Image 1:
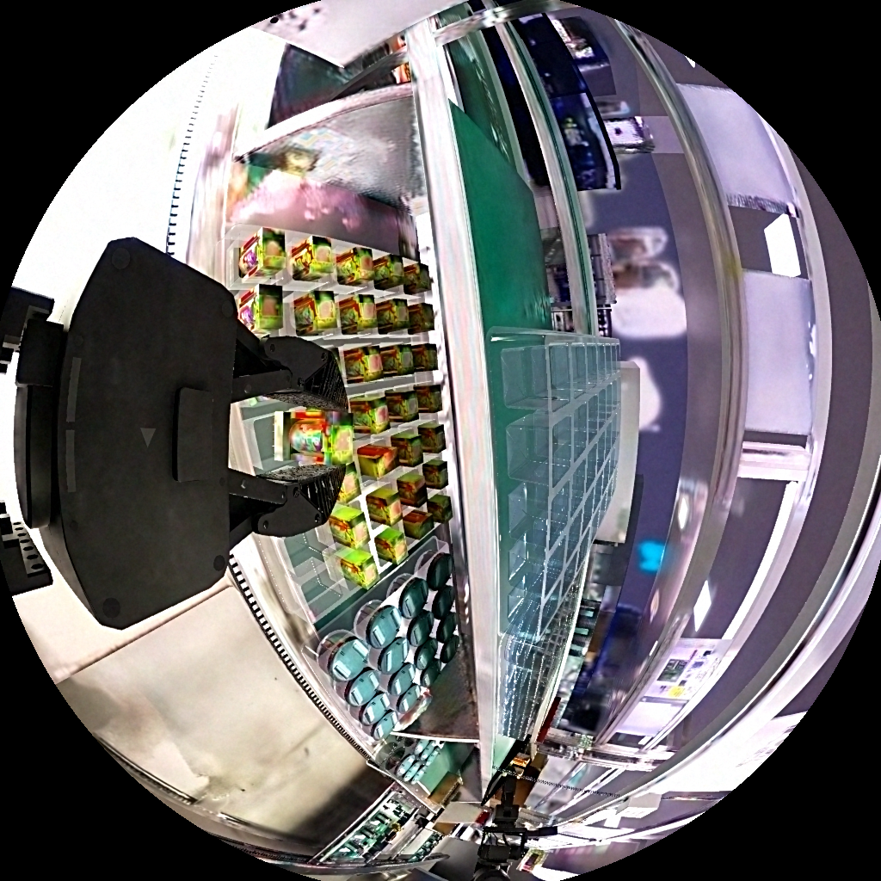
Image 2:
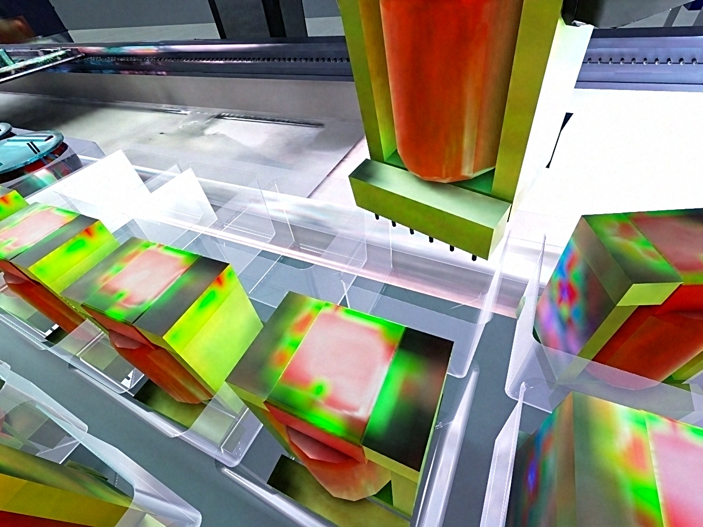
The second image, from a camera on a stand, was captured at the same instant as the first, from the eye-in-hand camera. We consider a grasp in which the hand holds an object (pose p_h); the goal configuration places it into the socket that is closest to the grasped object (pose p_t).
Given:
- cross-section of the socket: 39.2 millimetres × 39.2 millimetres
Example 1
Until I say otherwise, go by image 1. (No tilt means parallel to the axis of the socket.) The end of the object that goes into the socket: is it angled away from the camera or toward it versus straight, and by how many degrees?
Toward the camera, 10°
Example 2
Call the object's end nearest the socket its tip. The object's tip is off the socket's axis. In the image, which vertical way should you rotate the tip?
Up
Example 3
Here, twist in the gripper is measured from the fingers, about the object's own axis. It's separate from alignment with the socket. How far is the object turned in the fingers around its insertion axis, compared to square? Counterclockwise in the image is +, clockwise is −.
2°
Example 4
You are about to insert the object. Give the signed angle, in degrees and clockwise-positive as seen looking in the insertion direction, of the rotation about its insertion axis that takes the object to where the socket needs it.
-14°
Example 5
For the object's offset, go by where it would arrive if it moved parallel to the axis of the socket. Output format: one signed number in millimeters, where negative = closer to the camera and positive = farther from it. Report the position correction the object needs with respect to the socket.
2.9
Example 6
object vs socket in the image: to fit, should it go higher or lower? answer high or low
low
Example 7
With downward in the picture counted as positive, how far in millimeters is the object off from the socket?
-4.3 mm
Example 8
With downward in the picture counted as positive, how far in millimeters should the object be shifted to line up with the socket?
+4.3 mm
